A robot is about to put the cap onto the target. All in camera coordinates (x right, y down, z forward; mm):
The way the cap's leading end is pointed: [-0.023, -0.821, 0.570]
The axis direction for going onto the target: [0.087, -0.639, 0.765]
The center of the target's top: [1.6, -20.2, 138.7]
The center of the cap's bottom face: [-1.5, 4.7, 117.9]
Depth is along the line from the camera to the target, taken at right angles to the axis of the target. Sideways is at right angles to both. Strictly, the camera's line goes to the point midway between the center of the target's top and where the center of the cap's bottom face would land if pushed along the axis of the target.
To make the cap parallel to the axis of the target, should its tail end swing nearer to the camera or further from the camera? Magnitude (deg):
Nearer, 15 degrees

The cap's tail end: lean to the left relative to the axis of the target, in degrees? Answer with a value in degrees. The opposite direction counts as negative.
-8

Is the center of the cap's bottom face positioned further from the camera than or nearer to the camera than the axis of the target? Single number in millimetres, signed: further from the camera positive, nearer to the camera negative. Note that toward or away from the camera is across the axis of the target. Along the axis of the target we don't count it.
+6
